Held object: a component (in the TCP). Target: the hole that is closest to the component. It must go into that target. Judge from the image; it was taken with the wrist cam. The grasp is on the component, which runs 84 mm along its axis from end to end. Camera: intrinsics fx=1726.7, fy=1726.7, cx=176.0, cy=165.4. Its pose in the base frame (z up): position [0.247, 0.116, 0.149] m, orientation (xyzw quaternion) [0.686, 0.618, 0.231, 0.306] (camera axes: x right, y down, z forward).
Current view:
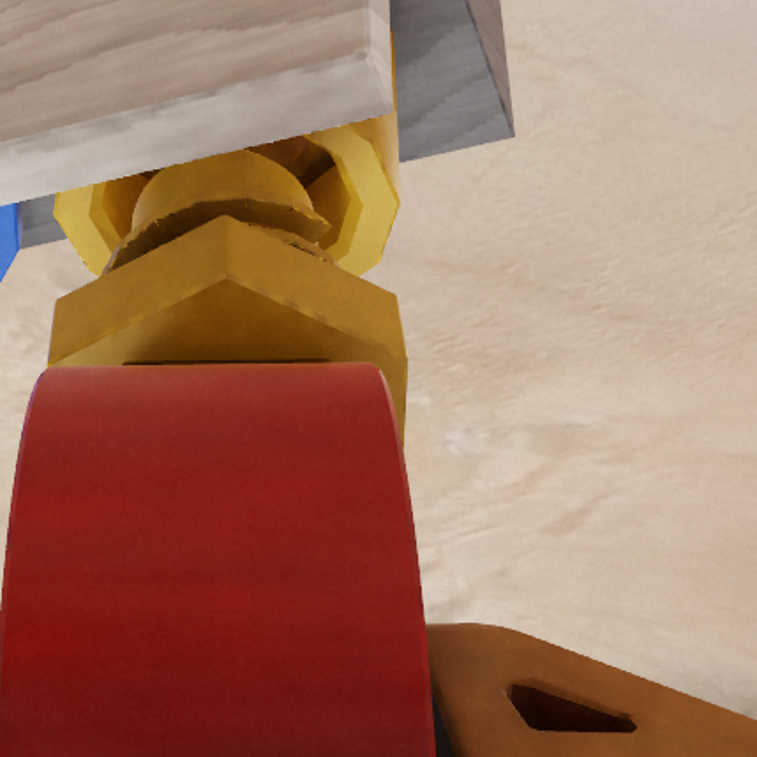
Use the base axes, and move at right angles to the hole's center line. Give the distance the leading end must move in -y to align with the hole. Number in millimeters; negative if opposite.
0.5
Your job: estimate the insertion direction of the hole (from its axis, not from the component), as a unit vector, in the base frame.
[0.00, 0.00, -1.00]
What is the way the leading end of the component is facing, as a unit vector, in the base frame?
[0.24, -0.08, -0.97]
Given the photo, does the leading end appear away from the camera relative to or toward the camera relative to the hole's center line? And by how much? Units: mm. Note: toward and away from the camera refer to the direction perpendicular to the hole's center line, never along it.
3.8 mm toward
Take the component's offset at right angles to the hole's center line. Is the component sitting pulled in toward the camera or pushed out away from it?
Pulled in toward the camera, 3.8 mm.
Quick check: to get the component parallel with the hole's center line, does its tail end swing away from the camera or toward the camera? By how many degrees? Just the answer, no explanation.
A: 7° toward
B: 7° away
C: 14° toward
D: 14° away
D
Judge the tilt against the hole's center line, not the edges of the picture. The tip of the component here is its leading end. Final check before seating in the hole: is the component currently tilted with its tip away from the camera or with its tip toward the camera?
It is tilted with its tip 14° away from the camera.
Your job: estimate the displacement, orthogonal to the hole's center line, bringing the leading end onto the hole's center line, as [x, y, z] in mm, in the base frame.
[3.8, -0.5, 0.0]
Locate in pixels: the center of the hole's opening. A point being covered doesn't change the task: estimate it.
(224, 210)
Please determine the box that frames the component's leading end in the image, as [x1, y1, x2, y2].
[136, 139, 311, 287]
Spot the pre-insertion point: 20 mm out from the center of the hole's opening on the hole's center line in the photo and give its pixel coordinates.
(213, 397)
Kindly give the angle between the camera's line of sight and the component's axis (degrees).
32
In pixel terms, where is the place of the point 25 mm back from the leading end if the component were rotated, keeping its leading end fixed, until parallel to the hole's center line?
(208, 466)
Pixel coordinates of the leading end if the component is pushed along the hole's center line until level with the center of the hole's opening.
(225, 179)
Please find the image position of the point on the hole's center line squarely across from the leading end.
(222, 246)
